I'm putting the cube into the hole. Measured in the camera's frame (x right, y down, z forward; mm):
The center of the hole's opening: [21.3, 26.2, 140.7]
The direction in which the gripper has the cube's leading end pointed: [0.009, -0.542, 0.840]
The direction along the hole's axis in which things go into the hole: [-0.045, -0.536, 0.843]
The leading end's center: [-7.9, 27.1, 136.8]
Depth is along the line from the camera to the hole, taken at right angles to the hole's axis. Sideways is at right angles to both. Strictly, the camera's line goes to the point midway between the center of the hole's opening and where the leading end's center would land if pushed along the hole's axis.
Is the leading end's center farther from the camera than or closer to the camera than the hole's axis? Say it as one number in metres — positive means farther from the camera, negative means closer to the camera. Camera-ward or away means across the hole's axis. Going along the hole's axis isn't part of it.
-0.0047
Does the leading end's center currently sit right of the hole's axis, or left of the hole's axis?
Left
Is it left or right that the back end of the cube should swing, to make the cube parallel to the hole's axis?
Right
